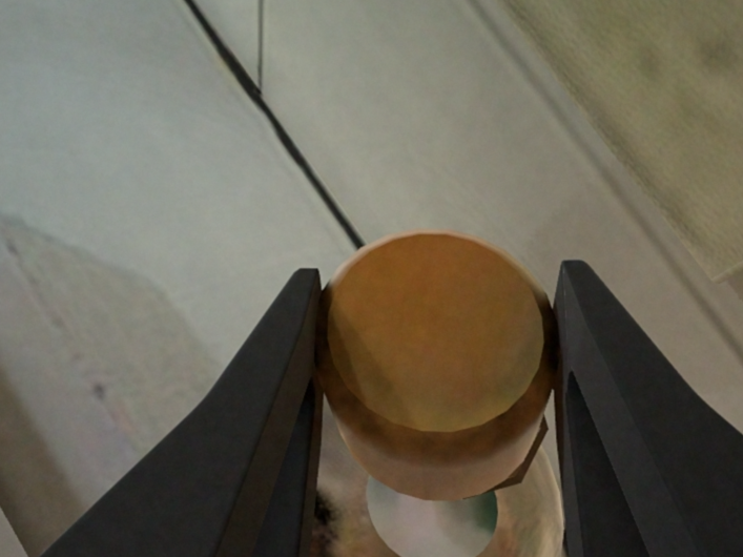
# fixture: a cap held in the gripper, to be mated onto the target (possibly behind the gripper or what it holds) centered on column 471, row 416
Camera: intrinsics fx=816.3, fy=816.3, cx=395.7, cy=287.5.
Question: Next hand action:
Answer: Swing the cap's rear end 9° to the right and 11° toward the bottom of the picture, pivoting on its leading end. Shift the cap 8.7 mm to the right and 1.7 mm toward the bottom of the picture. Then push it straight on.
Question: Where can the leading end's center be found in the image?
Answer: [436, 397]
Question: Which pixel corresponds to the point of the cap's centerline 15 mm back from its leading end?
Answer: [441, 364]
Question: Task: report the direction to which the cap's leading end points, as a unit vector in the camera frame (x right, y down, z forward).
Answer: [0.00, 0.44, 0.90]
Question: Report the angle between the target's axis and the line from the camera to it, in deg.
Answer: 16°
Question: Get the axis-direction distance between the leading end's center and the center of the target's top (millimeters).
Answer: 11.4 mm
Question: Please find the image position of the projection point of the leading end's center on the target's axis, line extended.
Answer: [488, 409]
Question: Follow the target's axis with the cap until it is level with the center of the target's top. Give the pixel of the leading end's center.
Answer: [422, 406]
